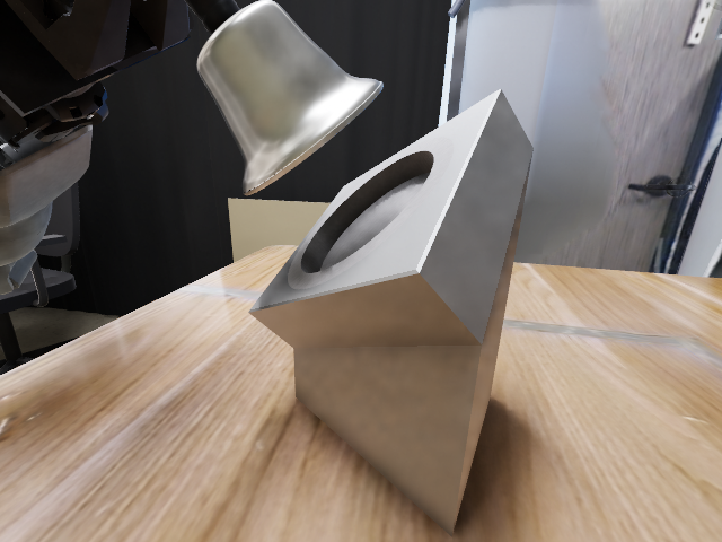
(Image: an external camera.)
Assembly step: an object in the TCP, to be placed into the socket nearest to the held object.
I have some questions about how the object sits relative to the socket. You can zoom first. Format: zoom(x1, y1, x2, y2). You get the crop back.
zoom(140, 0, 520, 380)
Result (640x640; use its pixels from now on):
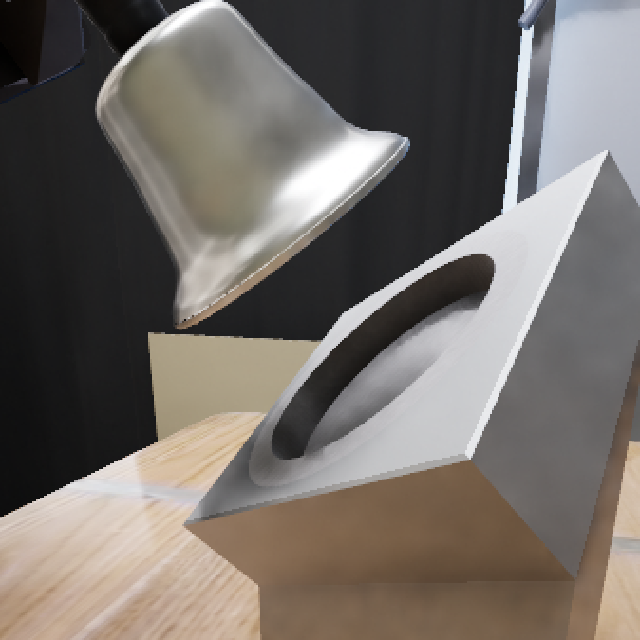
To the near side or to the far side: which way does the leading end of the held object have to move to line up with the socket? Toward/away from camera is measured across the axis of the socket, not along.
near side
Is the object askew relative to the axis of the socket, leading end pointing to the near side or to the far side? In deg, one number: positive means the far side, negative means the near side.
3
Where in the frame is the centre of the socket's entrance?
[373, 352]
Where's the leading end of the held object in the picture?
[289, 238]
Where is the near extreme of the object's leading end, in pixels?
[301, 250]
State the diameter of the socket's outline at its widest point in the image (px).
293 px
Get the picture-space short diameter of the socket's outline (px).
79 px
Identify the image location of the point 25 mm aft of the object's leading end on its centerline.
[226, 151]
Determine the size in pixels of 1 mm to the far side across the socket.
1.0
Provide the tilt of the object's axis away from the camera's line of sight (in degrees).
85 degrees
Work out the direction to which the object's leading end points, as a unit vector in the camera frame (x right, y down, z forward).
[0.56, 0.69, 0.45]
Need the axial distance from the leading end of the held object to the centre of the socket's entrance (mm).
36.4 mm
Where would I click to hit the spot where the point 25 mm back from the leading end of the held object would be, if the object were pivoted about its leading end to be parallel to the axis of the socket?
[220, 157]
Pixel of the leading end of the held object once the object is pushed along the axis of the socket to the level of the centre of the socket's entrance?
[375, 337]
